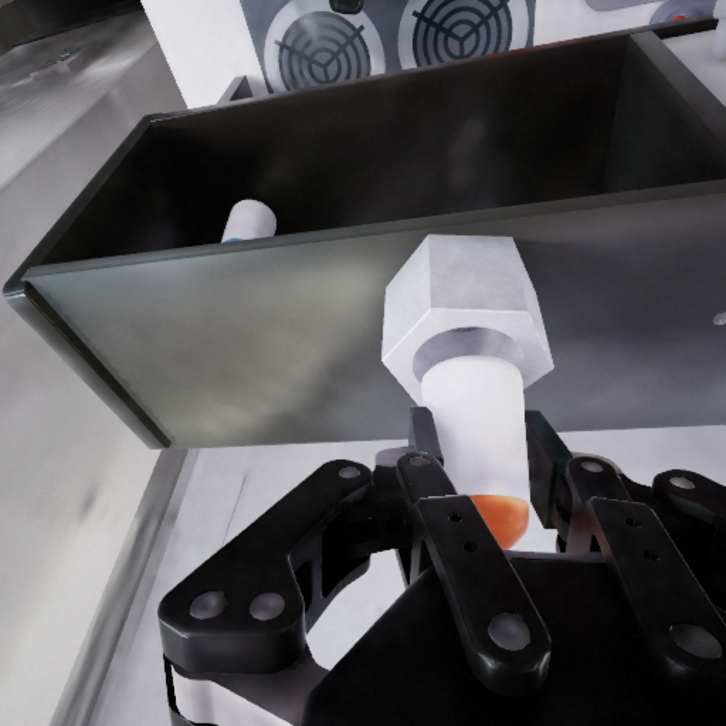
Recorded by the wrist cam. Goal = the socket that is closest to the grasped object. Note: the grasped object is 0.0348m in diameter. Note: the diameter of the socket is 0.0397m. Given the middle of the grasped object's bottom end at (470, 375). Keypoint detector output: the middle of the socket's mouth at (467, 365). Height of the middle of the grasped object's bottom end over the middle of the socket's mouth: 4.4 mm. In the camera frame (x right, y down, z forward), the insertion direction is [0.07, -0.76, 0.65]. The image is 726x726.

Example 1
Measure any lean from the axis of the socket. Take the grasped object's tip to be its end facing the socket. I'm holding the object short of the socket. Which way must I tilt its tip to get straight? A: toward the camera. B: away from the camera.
B
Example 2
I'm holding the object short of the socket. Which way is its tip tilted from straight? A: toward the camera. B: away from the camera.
A
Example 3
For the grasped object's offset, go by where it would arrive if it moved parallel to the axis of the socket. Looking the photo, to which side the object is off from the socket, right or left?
Right
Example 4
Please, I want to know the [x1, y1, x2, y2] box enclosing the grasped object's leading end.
[423, 352, 518, 394]
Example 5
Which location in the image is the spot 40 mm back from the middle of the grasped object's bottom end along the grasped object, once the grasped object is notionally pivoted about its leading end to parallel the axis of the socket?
(479, 476)
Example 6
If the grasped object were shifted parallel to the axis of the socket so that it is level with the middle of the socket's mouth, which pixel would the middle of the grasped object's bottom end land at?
(469, 365)
